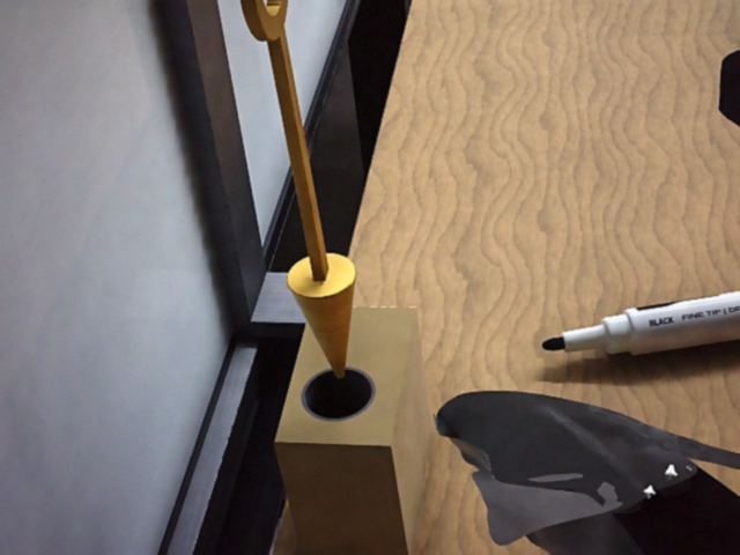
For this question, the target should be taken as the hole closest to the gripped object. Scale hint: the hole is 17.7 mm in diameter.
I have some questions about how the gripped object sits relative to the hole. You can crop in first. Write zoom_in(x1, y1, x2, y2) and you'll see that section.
zoom_in(160, 180, 450, 470)
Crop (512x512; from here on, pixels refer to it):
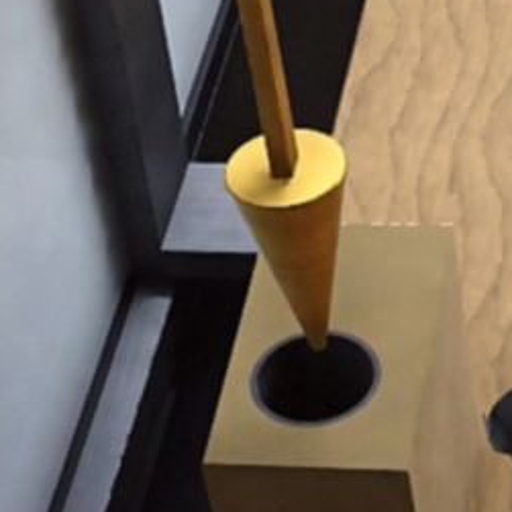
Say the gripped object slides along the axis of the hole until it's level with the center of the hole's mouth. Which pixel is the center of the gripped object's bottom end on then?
(326, 383)
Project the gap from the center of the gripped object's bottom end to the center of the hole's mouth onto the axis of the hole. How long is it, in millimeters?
7.7 mm
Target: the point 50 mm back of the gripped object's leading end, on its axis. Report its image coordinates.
(267, 72)
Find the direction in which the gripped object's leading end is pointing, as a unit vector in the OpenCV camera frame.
[0.12, 0.77, 0.63]
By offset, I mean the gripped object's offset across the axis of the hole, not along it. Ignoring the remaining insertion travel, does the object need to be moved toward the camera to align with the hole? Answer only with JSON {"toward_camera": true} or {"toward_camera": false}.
{"toward_camera": false}
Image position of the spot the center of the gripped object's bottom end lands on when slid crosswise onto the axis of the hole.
(308, 340)
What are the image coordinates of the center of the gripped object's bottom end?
(319, 347)
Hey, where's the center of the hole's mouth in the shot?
(315, 377)
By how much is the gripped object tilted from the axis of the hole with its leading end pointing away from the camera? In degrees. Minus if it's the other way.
-2
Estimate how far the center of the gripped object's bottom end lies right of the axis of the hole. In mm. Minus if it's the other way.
1.4
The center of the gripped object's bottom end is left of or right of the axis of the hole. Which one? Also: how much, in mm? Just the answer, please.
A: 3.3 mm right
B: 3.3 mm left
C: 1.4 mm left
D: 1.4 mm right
D
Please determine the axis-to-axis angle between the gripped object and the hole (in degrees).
2 degrees
